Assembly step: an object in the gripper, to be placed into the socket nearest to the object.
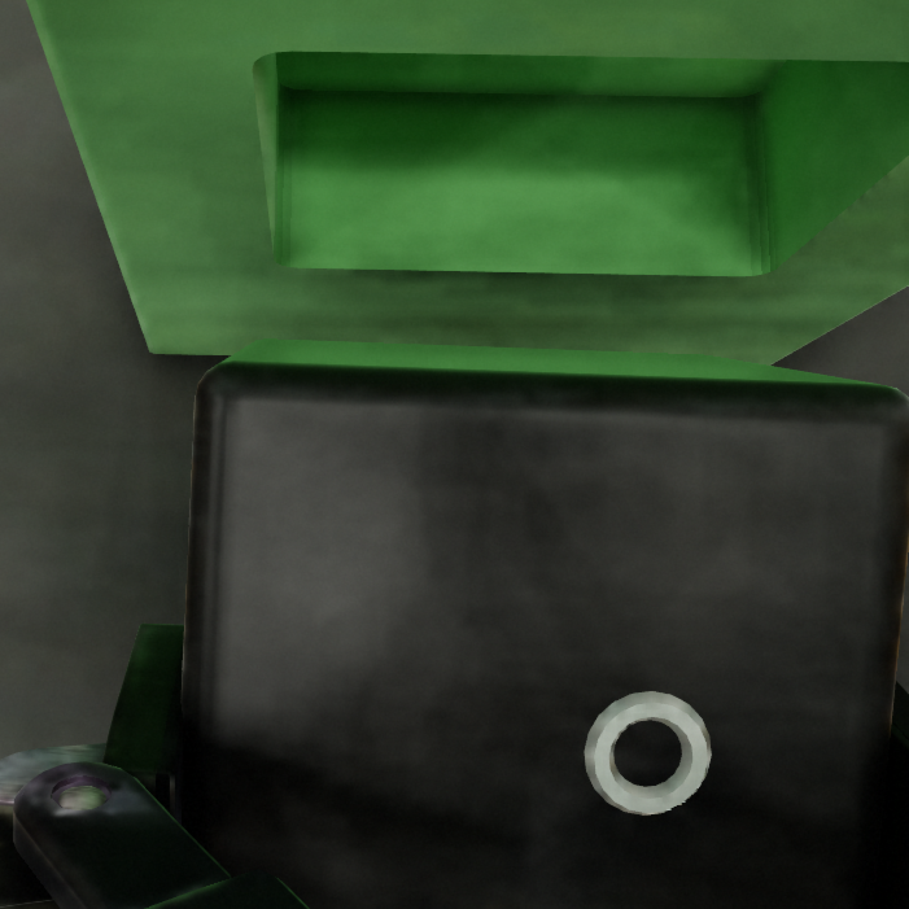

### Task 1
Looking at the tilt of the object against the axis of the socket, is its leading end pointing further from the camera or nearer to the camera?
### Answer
nearer
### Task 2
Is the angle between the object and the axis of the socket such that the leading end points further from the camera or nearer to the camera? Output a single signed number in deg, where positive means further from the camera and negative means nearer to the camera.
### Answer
-16
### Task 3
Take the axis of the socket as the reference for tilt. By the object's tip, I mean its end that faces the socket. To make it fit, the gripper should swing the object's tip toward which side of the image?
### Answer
Left
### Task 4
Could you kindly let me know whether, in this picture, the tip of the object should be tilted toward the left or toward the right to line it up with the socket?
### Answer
The tip should be tilted toward the left.
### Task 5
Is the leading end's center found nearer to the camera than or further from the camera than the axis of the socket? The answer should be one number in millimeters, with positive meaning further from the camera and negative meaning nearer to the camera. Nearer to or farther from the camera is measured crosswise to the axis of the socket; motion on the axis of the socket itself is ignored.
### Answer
3.7
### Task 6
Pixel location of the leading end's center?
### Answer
(514, 357)
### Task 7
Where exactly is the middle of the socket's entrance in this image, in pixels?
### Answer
(563, 188)
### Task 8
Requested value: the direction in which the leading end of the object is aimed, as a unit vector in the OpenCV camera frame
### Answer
[0.04, -1.00, -0.09]
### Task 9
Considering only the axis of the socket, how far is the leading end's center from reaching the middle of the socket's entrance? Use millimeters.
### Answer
20.8 mm
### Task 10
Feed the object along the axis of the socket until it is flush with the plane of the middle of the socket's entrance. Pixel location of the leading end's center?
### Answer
(511, 200)
